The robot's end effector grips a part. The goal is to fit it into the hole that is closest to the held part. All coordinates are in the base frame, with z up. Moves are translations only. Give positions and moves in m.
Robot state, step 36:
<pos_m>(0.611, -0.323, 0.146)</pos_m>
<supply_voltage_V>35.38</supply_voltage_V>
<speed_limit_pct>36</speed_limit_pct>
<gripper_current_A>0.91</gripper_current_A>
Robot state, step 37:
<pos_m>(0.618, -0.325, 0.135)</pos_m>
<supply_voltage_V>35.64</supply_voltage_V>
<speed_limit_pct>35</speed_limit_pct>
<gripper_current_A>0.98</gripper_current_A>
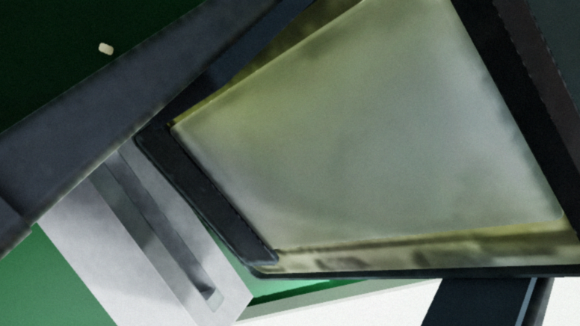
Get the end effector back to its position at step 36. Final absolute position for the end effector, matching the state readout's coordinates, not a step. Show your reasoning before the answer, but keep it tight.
Now at (0.618, -0.325, 0.135)
Move by (-0.007, 0.002, 0.011)
x: 0.618 - 0.007 = 0.611
y: -0.325 + 0.002 = -0.323
z: 0.135 + 0.011 = 0.146
Final answer: (0.611, -0.323, 0.146)

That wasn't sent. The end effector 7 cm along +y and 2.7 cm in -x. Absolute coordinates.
(0.591, -0.255, 0.135)
